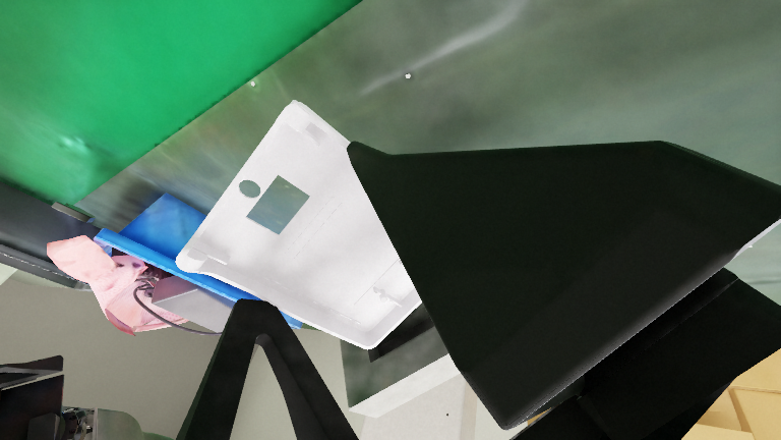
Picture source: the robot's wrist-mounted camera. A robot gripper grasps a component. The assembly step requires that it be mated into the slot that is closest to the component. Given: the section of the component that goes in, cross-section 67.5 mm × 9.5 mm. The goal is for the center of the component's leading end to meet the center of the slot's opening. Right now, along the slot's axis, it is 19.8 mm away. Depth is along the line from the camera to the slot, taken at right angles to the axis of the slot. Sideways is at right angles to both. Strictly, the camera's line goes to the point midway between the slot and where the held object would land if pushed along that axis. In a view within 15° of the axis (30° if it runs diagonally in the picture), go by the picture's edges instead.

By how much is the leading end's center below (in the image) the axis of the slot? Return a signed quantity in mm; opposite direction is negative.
-5
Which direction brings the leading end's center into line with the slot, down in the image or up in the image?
down
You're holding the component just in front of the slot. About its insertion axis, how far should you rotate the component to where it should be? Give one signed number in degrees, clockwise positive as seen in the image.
+5°
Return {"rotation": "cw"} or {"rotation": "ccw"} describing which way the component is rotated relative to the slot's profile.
{"rotation": "ccw"}
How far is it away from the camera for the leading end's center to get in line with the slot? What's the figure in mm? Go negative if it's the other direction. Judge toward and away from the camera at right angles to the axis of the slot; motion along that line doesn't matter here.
3
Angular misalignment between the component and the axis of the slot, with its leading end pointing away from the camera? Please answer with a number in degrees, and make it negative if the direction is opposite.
-14
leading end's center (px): [417, 297]
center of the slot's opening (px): [424, 318]
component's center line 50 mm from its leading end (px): [326, 241]
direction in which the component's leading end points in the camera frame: [0.72, 0.53, 0.44]
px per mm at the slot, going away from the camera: 1.8
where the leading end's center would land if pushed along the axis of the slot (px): [435, 313]
